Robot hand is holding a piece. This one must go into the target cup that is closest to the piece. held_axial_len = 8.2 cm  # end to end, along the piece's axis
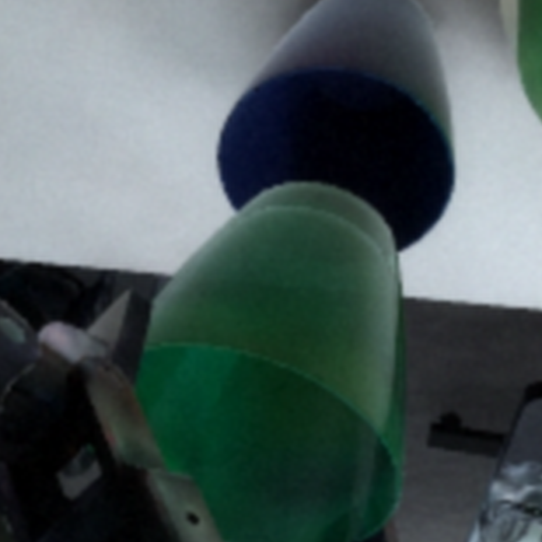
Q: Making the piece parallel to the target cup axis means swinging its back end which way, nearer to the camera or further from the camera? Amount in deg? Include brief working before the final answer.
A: Leading end at [314, 253]
50 mm back along its center line: [273, 371]
If it were straight, that would be at [279, 381]
The difference has a component of 8.2 px nearer to the camera
At about 2.27 px/mm, that's 8.2 / 2.27 = 3.6 mm
Its back end leans asin(3.6 / 50) = 4° that way, so its leading end points further from the camera
Answer: 4 deg further
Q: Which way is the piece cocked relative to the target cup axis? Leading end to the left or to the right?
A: right
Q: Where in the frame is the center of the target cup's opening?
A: [332, 176]
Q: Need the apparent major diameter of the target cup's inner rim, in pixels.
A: 229
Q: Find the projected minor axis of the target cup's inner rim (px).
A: 190
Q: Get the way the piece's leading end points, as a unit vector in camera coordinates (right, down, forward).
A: [0.26, -0.73, 0.63]
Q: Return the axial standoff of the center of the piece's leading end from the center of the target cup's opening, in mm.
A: 37.0
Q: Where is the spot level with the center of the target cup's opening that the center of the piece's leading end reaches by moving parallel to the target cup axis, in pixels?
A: [335, 176]
